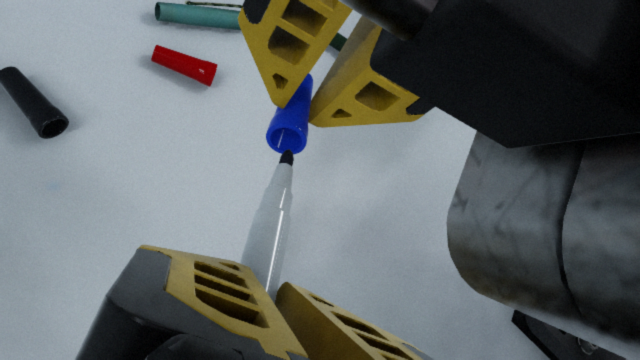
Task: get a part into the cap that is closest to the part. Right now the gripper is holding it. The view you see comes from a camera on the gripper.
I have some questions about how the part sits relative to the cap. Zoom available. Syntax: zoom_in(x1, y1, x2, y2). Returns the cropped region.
zoom_in(210, 100, 340, 230)
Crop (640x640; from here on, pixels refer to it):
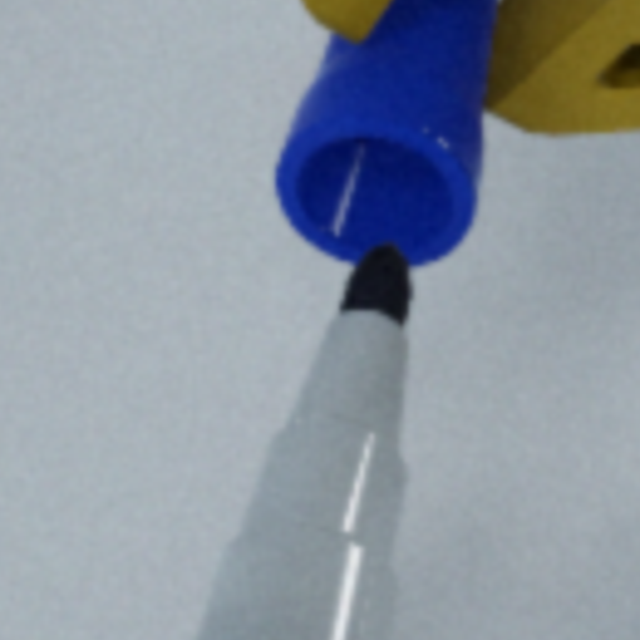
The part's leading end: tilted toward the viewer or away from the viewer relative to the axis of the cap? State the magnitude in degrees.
1° toward
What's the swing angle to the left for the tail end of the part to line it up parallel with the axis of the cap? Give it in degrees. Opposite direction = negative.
0
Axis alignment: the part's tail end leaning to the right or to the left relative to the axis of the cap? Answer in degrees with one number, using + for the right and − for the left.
0
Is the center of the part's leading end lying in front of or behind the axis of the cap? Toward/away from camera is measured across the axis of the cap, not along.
behind
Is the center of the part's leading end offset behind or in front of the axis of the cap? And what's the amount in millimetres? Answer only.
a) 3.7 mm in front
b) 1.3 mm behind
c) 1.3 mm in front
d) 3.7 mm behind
d
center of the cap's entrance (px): (374, 198)
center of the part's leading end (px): (389, 247)
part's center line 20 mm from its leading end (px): (336, 466)
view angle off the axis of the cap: 43°
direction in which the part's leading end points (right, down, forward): [0.12, -0.74, 0.66]
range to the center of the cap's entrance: 15.4 cm
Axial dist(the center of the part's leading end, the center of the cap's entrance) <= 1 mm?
yes
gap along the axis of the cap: 0.5 mm
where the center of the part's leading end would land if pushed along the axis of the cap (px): (390, 243)
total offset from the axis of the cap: 4.1 mm
